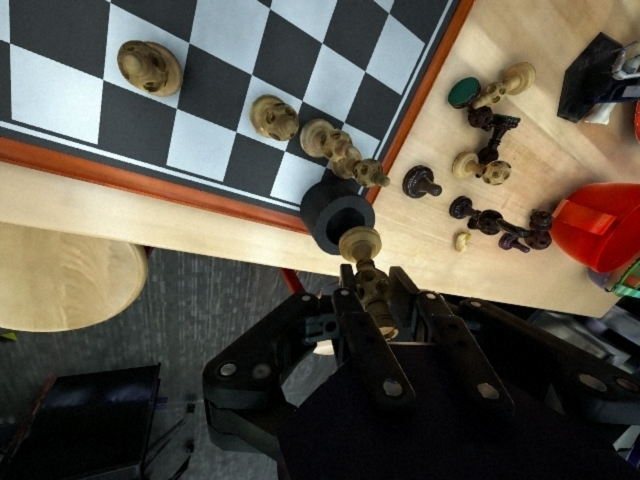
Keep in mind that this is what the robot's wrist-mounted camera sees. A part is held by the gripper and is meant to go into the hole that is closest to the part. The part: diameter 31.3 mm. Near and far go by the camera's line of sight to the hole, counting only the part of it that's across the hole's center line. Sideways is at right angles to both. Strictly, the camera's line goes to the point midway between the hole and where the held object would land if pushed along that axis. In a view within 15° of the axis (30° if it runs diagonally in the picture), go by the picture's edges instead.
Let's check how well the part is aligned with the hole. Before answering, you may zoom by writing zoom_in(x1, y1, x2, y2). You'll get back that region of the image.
zoom_in(270, 130, 510, 370)
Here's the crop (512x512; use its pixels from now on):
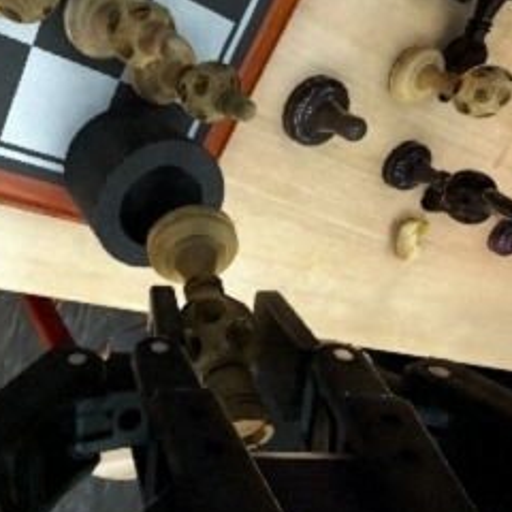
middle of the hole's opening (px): [162, 207]
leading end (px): [190, 237]
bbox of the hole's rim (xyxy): [119, 165, 201, 247]
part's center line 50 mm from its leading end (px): [221, 353]
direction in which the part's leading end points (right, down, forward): [-0.07, -0.66, 0.75]
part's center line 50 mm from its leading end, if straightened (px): [272, 322]
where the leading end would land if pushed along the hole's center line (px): [160, 206]
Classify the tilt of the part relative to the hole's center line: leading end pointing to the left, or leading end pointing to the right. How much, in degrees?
right, 19.2°
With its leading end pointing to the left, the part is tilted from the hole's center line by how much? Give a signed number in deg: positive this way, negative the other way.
-19.2
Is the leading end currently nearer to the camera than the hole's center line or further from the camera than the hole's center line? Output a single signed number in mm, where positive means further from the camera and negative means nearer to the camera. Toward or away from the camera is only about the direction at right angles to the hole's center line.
-1
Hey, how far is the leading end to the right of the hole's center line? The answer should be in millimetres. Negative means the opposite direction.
0
